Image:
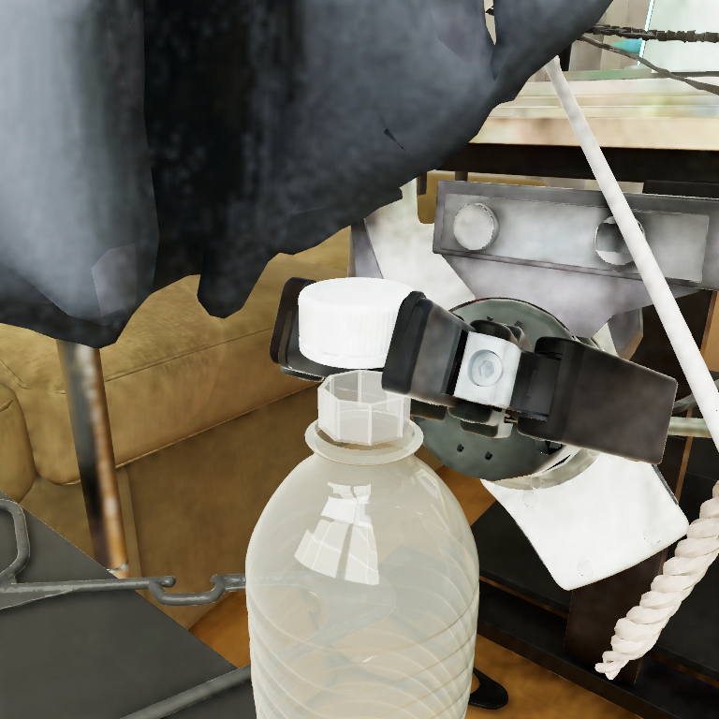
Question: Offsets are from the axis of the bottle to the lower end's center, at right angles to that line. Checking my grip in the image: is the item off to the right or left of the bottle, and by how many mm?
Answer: Left, 2 mm
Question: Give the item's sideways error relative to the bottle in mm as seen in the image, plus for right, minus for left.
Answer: -2 mm
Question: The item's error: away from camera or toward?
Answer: Toward the camera.
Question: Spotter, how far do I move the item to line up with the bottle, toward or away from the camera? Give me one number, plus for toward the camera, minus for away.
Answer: -1 mm
